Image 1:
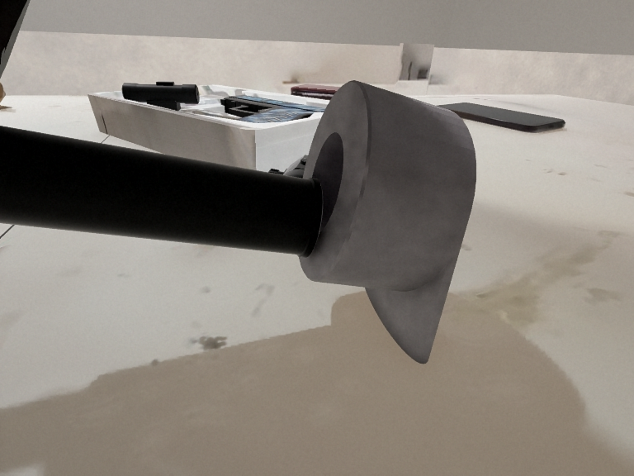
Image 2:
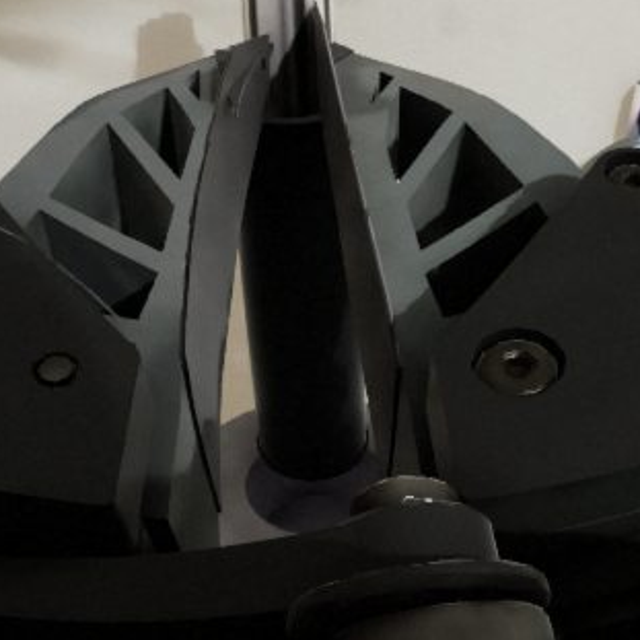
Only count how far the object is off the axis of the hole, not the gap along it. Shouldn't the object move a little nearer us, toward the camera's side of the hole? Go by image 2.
Yes
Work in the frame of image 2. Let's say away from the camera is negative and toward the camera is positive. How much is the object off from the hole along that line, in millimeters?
-10.9 mm
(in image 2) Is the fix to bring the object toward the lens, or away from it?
Toward the lens, 10.9 mm.
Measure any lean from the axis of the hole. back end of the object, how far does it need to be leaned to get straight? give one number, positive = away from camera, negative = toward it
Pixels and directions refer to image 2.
-1.9°
